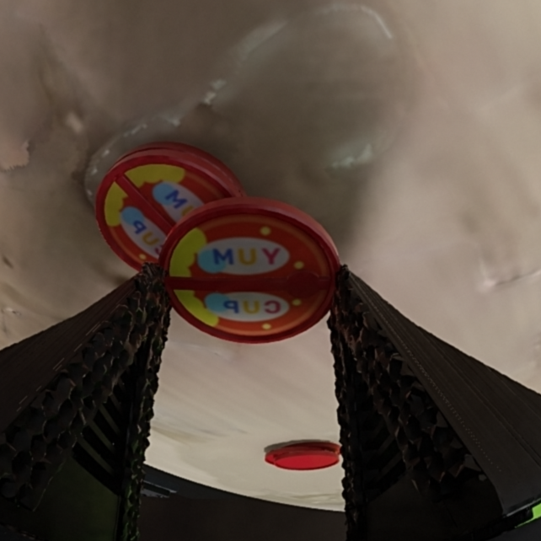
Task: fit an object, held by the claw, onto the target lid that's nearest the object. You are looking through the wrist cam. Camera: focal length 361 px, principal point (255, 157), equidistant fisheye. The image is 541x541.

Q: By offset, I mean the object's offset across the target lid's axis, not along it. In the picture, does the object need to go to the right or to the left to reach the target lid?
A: It needs to go to the left.

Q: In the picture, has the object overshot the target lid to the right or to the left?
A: It has overshot to the right.

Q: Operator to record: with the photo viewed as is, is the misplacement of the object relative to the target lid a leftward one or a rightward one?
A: Rightward

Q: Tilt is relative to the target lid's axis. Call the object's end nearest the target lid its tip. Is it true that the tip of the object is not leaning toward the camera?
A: Yes

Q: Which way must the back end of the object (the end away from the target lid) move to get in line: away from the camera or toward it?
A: Away from the camera

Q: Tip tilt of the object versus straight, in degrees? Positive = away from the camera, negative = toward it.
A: +5°
